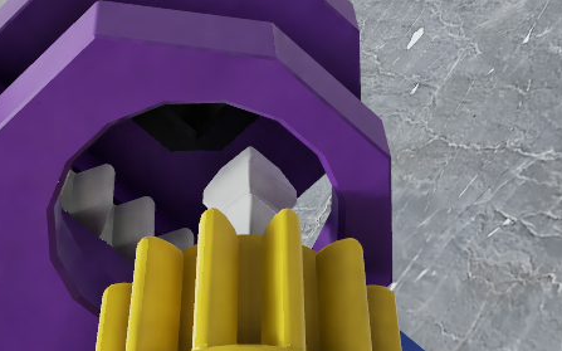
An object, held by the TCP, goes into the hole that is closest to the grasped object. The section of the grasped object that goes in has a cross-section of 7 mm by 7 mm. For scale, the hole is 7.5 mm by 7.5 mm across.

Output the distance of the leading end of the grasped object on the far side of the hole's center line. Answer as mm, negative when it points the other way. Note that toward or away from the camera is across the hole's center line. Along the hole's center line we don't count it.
-1.7
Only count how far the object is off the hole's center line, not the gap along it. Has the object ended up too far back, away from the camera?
No
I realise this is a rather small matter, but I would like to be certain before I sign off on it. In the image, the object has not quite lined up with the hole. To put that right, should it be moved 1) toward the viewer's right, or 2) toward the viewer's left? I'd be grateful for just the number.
2
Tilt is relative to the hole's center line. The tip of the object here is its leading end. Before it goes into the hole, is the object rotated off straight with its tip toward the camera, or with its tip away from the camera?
It's rotated with its tip toward the camera.
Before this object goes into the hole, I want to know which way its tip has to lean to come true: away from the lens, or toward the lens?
Away from the lens
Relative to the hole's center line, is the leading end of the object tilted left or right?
Right
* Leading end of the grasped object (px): [250, 168]
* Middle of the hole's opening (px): [194, 94]
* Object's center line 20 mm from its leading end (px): [249, 301]
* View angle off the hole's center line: 29°
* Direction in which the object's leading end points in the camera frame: [0.00, -0.51, 0.86]
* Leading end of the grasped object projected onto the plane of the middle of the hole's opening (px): [242, 78]
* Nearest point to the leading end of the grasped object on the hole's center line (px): [196, 185]
